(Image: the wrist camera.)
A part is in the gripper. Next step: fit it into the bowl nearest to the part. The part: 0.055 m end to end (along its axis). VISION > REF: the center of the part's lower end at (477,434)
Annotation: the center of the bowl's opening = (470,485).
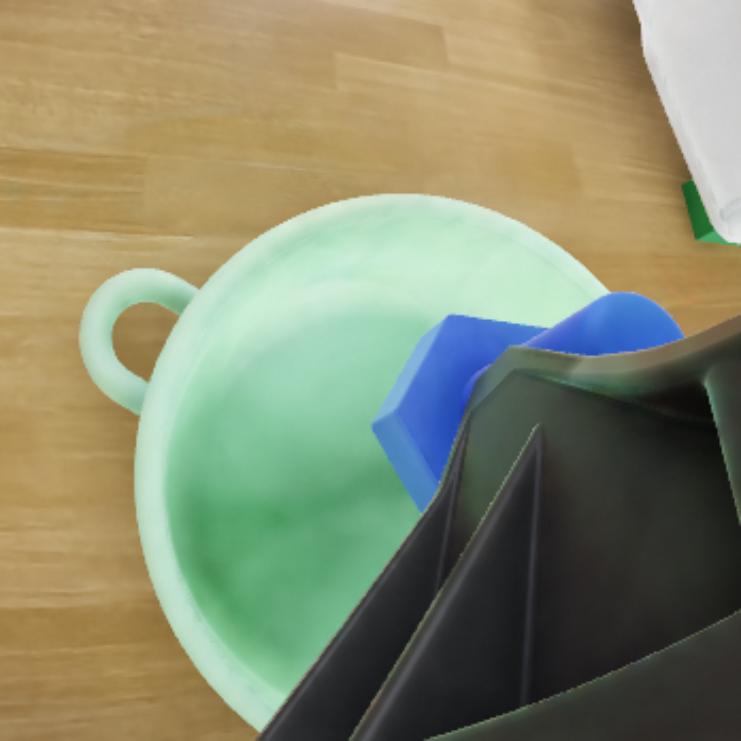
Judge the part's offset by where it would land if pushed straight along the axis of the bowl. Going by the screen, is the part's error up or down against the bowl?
The error is up on the screen.

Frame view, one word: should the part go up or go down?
down

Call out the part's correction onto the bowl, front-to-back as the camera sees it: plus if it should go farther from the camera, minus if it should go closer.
+5.1 mm

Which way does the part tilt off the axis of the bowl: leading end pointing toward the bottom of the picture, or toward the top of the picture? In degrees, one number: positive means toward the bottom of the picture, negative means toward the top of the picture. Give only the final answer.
4

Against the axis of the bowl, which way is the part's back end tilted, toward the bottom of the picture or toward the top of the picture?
up
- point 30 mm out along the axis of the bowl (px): (539,473)
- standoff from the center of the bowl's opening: 18.3 mm
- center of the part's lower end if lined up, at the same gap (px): (509,478)
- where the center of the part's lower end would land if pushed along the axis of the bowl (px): (440,445)
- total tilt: 4°
